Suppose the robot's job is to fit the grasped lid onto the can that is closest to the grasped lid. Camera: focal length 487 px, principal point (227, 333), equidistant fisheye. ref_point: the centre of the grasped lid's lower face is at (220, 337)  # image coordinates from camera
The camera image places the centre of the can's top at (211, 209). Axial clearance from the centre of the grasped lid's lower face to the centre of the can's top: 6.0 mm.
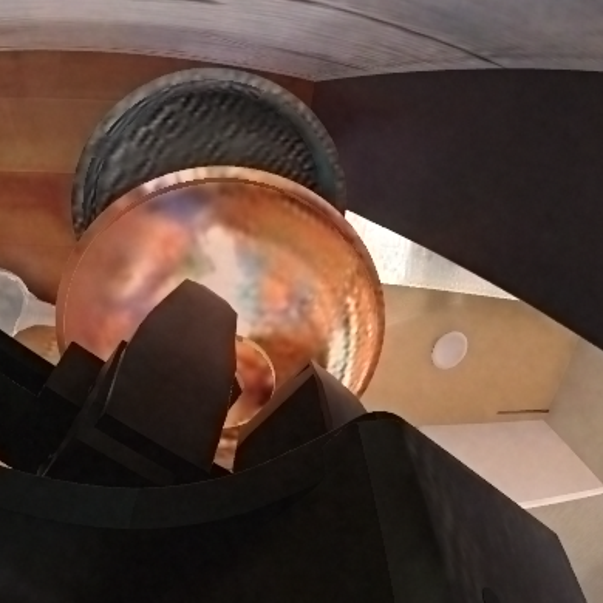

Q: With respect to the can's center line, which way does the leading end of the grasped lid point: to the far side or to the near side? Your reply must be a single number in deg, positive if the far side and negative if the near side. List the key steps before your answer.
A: Leading end at (220, 337)
10 mm back along its center line: (221, 355)
If it were straight, that would be at (225, 357)
The difference has a component of 2.7 px to the near side
At about 3.76 px/mm, that's 2.7 / 3.76 = 0.7 mm
Its tail end leans asin(0.7 / 10) = 4° that way, so its leading end points to the far side
So: 4
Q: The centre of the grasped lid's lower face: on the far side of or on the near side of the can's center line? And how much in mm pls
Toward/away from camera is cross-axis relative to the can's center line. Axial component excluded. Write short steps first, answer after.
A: Leading end at (220, 337), can at (211, 209)
Gap along the axis ≈ 6.0 mm
Pushed straight on, it lands at (218, 327)
Its miss has a component of 115.9 px to the far side
Scale that way ≈ 3.8 px/mm
Offset = 115.9 / 3.8 = 30.5 mm
So: far side, 30.5 mm
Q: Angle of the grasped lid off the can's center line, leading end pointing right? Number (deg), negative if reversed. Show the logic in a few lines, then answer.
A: Leading end at (220, 337)
10 mm back along its center line: (221, 355)
If it were straight, that would be at (225, 357)
The difference has a component of 3.2 px left
At about 4.34 px/mm, that's 3.2 / 4.34 = 0.7 mm
Its tail end leans asin(0.7 / 10) = 4° that way, so its leading end points right
So: 4
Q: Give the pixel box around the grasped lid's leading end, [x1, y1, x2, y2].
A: [56, 165, 383, 469]
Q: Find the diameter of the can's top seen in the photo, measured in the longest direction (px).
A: 278 px
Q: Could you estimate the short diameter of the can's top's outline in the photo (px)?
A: 266 px
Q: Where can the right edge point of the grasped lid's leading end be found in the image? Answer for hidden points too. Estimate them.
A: (383, 297)
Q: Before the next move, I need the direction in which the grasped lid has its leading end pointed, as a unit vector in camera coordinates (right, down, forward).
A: [-0.03, -0.40, 0.91]
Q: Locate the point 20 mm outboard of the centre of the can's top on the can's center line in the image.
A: (220, 230)
